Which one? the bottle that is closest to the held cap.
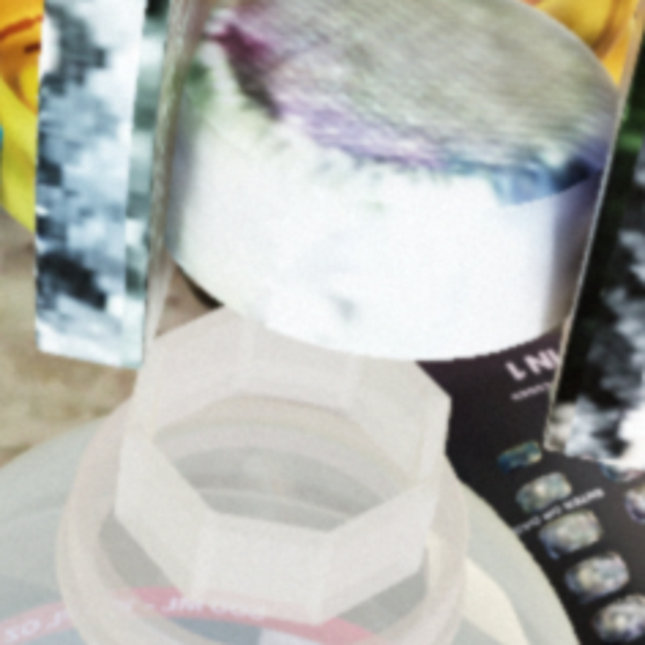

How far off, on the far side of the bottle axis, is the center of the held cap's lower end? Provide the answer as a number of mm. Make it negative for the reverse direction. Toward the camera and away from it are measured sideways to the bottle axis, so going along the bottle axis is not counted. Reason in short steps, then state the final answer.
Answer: Leading end at (376, 226), bottle at (289, 418)
Gap along the axis ≈ 14.7 mm
Pushed straight on, it lands at (342, 390)
Its miss has a component of 38.1 px away from the camera
Scale that way ≈ 11.61 px/mm
Offset = 38.1 / 11.61 = 3.3 mm
Final answer: 3.3
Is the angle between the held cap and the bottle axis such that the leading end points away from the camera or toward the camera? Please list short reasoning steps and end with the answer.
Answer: Leading end at (376, 226)
10 mm back along its center line: (403, 80)
If it were straight, that would be at (403, 100)
The difference has a component of 21.6 px away from the camera
At about 11.7 px/mm, that's 21.6 / 11.7 = 1.8 mm
Its rear end leans asin(1.8 / 10) = 10° that way, so its leading end points toward the camera
Final answer: Toward
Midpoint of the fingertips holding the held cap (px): (366, 290)
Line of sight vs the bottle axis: 42 deg
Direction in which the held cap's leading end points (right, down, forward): [-0.11, 0.73, 0.67]
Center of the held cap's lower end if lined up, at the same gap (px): (319, 255)
